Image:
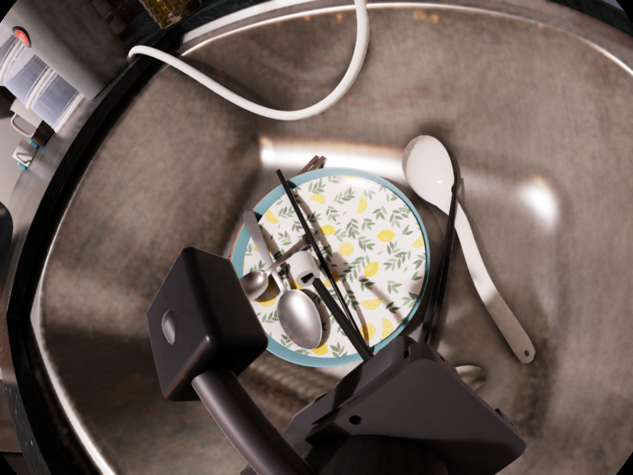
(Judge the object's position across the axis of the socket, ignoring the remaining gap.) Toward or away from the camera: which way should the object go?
Away from the camera
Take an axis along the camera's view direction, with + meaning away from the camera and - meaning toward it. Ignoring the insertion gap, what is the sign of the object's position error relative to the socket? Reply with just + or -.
-
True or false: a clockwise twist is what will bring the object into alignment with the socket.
True
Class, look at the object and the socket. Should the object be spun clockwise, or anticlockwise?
clockwise
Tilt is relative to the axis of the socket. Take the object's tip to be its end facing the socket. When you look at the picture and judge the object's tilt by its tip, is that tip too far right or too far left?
The tip is too far left.
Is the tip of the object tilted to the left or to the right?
The tip is tilted to the left.
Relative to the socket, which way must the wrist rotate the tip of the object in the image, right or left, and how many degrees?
Right, 8.9 degrees
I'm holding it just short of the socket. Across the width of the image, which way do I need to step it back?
To the left.
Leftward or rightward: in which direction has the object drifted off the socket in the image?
Rightward
